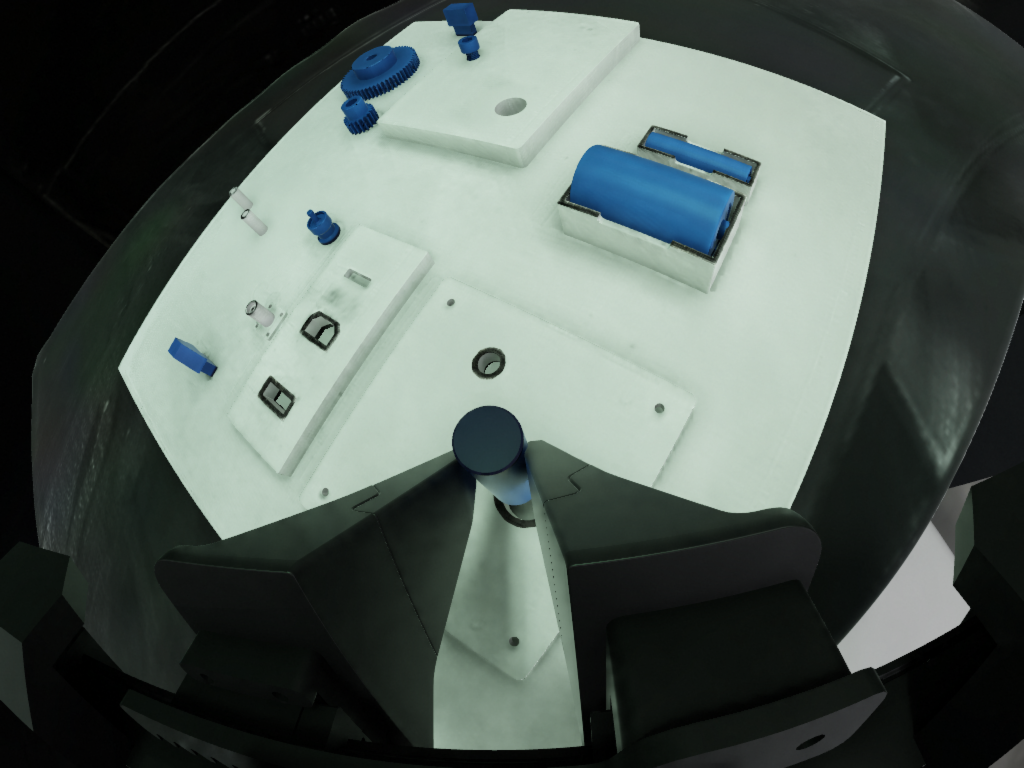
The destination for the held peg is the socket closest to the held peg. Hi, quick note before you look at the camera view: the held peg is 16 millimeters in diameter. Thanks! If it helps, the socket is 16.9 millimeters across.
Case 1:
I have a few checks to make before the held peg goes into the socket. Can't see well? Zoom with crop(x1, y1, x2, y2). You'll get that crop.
crop(410, 420, 580, 590)
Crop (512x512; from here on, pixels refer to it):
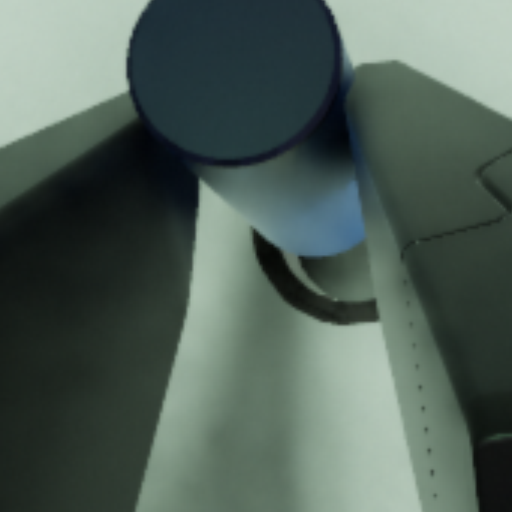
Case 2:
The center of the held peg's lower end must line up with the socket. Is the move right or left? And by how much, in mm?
Right, 3 mm
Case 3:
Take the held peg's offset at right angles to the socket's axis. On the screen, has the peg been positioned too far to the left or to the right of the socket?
It has been positioned too far to the left.
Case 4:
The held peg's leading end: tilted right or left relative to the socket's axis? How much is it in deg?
Left, 5.6 degrees
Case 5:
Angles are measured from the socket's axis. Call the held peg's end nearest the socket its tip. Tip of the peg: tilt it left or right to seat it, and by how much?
Right by 5.6°
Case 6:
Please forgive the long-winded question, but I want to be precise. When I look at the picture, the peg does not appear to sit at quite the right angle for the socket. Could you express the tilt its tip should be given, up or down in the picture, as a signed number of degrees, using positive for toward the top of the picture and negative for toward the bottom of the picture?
+2.9°
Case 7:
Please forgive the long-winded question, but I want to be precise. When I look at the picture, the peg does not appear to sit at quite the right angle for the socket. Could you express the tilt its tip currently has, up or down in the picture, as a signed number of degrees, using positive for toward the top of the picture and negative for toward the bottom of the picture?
-2.9°
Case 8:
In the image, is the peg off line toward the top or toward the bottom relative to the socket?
Toward the top
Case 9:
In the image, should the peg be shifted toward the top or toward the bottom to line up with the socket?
Toward the bottom
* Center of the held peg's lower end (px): [316, 183]
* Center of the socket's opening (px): [352, 223]
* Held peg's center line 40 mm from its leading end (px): [253, 90]
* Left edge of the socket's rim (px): [275, 225]
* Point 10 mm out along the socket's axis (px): [333, 214]
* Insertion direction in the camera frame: [0.23, 0.33, 0.91]
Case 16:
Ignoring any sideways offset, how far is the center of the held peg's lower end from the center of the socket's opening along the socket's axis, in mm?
Can't tell exactly when looking along the axis: roughly 0 to 13 mm. A side view would settle it.
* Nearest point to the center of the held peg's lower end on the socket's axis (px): [345, 219]
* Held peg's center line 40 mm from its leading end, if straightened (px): [204, 116]
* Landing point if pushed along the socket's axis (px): [325, 188]
